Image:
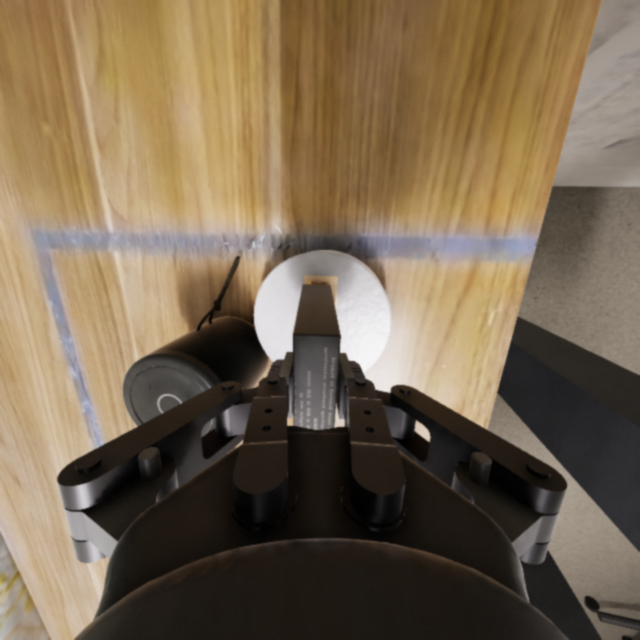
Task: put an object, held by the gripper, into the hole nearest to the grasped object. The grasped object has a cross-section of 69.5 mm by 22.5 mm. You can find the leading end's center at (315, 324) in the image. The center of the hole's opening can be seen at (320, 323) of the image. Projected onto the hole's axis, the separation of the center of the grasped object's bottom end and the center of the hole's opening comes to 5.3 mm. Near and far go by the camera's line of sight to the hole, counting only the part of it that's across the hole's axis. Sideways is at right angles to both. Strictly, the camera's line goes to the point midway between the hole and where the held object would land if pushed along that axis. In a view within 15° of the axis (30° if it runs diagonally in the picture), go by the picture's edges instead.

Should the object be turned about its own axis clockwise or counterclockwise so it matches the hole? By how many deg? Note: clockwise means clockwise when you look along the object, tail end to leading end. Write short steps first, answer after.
Across its leading end, its midline runs from (302, 324) to (328, 325)
Matched to the hole, that would run from (302, 324) to (328, 324)
So it's rolled about 1° clockwise
=> Counterclockwise, 1°

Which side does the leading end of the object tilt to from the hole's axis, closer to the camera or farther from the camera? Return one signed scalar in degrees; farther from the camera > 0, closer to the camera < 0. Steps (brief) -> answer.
Leading end at (315, 324)
50 mm back along its center line: (315, 354)
If it were straight, that would be at (302, 348)
The difference has a component of 0.8 px farther from the camera
At about 1.38 px/mm, that's 0.8 / 1.38 = 0.6 mm
Its tail end leans asin(0.6 / 50) = 1° that way, so its leading end points closer to the camera
=> -1

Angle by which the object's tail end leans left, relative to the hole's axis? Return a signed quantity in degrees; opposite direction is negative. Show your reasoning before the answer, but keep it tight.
Leading end at (315, 324)
50 mm back along its center line: (315, 354)
If it were straight, that would be at (302, 348)
The difference has a component of 14.1 px right
At about 1.52 px/mm, that's 14.1 / 1.52 = 9.3 mm
Its tail end leans asin(9.3 / 50) = 11° that way, so its leading end points left
=> -11

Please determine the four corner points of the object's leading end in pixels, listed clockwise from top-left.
(302, 283), (331, 284), (327, 361), (301, 360)

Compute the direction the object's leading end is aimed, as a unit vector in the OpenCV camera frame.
[-0.01, -0.38, 0.93]

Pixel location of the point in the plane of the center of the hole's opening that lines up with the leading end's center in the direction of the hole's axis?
(316, 322)

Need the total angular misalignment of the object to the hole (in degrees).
11°
